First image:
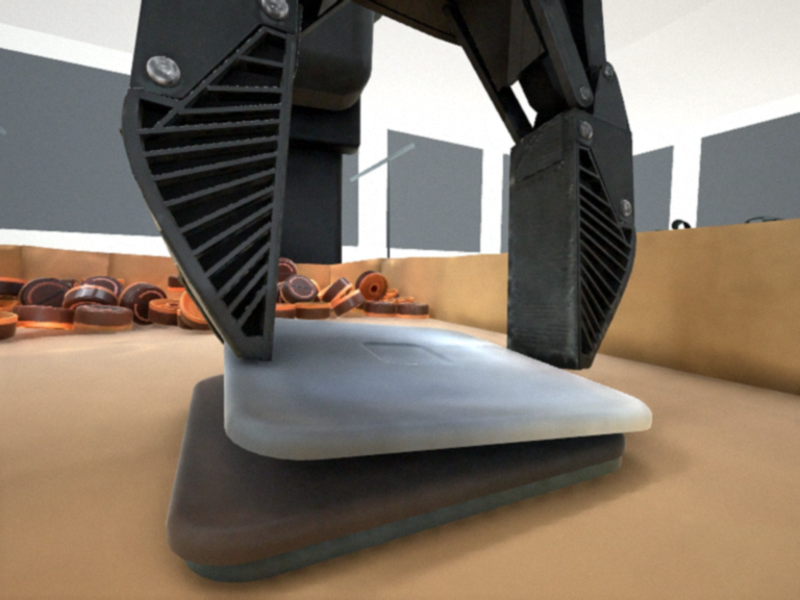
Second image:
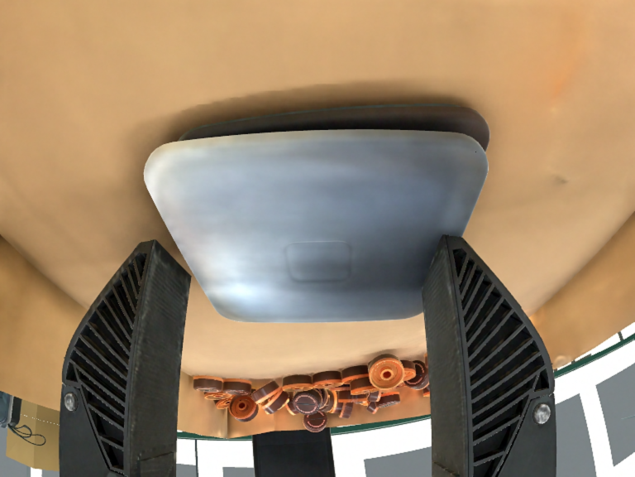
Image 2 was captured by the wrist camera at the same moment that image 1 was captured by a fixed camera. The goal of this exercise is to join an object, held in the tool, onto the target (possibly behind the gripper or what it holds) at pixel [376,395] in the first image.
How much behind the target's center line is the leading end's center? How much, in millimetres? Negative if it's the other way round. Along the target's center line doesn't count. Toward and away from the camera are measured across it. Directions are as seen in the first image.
+2.1

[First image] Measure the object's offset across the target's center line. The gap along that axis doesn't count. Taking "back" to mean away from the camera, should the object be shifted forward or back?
forward

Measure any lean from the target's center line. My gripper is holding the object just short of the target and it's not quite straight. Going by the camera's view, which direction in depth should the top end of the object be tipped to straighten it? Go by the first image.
Away from the camera

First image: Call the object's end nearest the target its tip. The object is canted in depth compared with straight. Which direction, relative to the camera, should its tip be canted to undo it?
Toward the camera

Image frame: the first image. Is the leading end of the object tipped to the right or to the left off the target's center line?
Left

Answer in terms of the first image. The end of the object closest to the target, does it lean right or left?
It leans left.

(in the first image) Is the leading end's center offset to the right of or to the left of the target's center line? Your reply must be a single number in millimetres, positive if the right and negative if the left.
+6.1
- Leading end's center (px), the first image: (403, 366)
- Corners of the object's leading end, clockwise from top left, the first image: (223, 325), (454, 336), (674, 428), (224, 467)
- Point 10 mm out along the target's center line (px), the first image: (376, 351)
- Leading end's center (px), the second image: (318, 254)
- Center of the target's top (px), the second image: (339, 233)
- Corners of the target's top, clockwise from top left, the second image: (159, 143), (503, 118), (429, 281), (239, 302)
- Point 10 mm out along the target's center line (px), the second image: (344, 264)
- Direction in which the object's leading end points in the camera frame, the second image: [0.00, -0.77, 0.64]
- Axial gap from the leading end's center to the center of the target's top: 6.3 mm
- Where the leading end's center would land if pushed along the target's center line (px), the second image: (316, 235)
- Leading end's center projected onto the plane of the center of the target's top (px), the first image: (403, 393)
